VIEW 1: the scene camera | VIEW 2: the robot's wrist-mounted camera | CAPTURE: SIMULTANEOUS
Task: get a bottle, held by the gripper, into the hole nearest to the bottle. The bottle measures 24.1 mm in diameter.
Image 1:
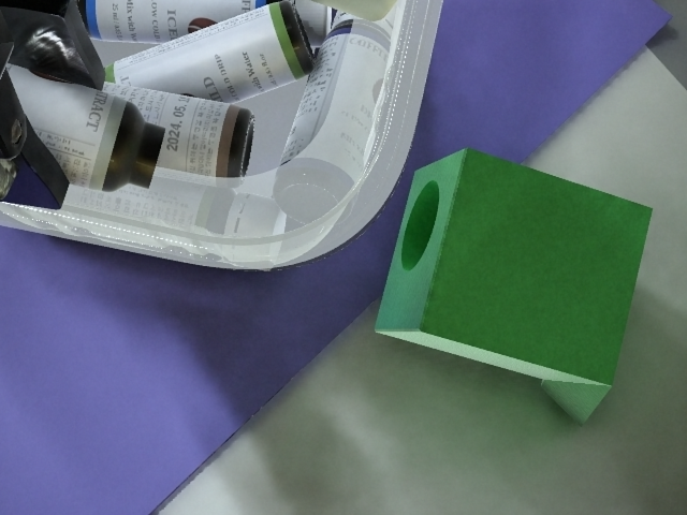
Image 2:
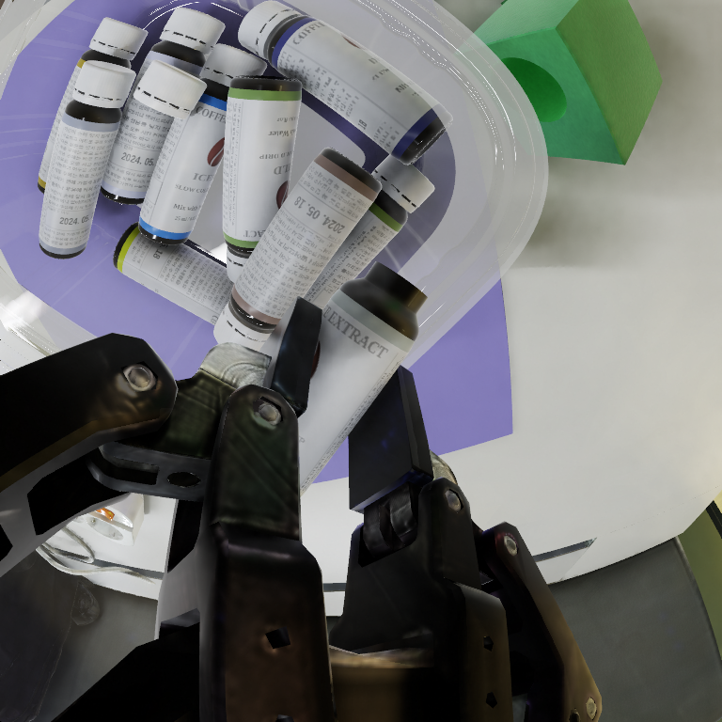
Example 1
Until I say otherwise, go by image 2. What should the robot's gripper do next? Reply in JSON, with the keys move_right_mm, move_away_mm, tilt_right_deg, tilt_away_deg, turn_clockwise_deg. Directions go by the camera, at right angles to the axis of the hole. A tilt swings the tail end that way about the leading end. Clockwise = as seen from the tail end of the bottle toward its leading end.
{"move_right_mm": -2.3, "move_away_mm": -2.3, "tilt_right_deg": 0, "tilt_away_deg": -1, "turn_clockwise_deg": 0}
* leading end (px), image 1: (157, 158)
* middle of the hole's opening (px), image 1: (419, 225)
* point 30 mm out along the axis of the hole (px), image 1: (312, 192)
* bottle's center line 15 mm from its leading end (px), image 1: (97, 141)
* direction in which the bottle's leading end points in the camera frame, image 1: [0.94, 0.27, 0.21]
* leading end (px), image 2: (401, 279)
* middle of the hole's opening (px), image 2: (527, 91)
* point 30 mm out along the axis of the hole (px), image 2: (479, 155)
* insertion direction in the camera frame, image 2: [0.57, -0.81, -0.15]
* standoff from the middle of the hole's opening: 70.0 mm
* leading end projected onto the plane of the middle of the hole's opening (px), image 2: (531, 99)
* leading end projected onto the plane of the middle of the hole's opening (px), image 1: (416, 237)
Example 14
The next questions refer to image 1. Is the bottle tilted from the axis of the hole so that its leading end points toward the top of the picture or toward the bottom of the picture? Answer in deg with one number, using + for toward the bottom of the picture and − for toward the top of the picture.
-1
